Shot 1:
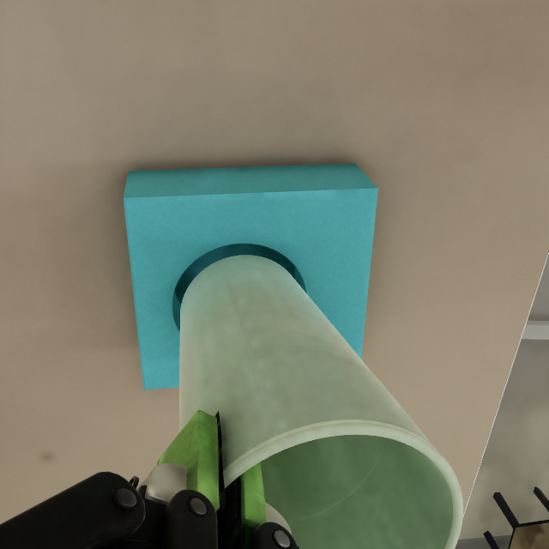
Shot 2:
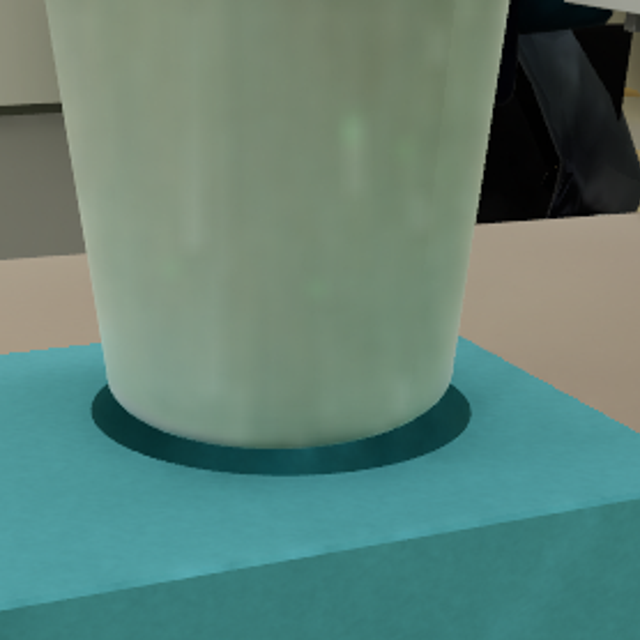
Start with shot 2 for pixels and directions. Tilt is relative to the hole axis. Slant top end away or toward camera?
away
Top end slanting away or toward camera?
toward
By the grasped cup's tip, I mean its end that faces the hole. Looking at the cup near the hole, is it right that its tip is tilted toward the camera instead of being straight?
No
